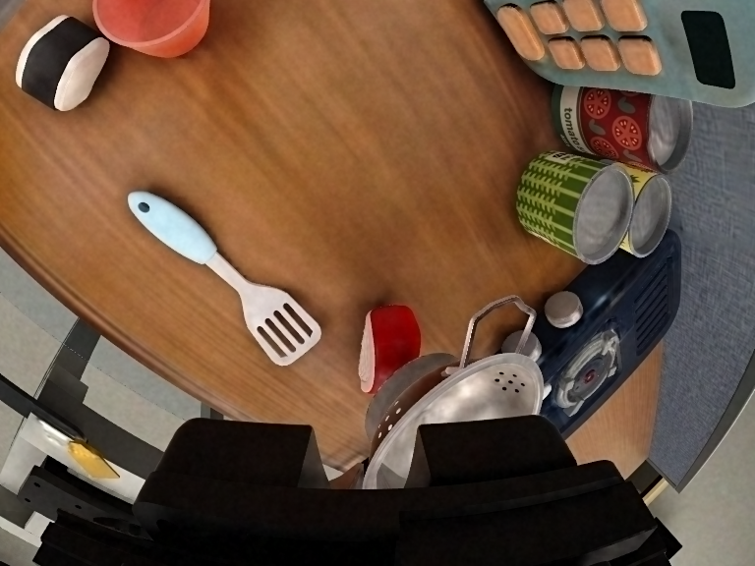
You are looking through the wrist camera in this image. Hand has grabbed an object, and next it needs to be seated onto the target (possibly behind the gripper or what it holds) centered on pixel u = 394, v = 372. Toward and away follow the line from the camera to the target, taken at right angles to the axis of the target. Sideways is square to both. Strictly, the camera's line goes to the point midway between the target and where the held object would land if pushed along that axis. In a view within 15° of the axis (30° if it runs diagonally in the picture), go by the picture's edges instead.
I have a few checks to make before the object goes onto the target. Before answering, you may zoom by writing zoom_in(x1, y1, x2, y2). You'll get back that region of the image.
zoom_in(280, 280, 480, 480)
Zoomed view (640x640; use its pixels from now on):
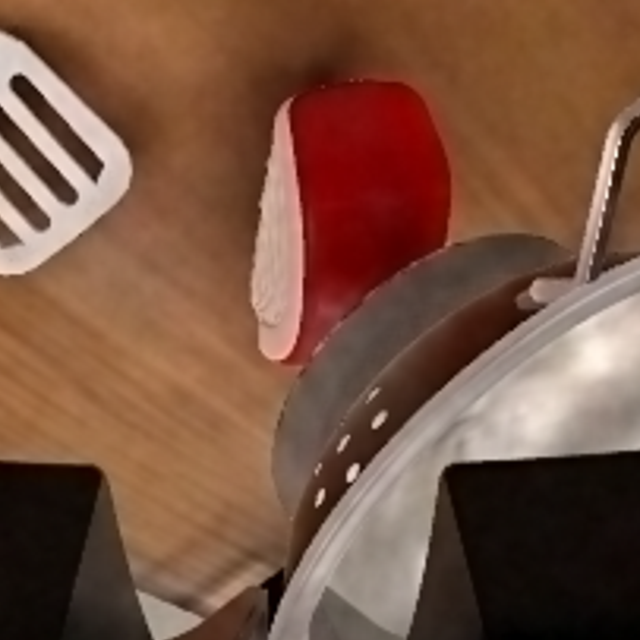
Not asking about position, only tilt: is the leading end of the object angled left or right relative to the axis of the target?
left
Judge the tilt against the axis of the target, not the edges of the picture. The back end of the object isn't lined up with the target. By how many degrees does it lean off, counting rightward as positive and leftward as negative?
+9°
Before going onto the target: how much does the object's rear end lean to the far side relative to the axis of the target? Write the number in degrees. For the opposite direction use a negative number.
-1
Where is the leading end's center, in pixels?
[444, 398]
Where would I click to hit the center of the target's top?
[366, 297]
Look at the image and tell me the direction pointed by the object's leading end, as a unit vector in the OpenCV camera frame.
[-0.46, -0.33, 0.82]
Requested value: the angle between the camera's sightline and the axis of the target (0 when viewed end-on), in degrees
46
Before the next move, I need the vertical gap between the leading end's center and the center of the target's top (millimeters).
28.4
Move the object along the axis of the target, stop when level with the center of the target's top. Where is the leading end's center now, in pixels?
[376, 288]
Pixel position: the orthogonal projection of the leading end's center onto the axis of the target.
[432, 407]
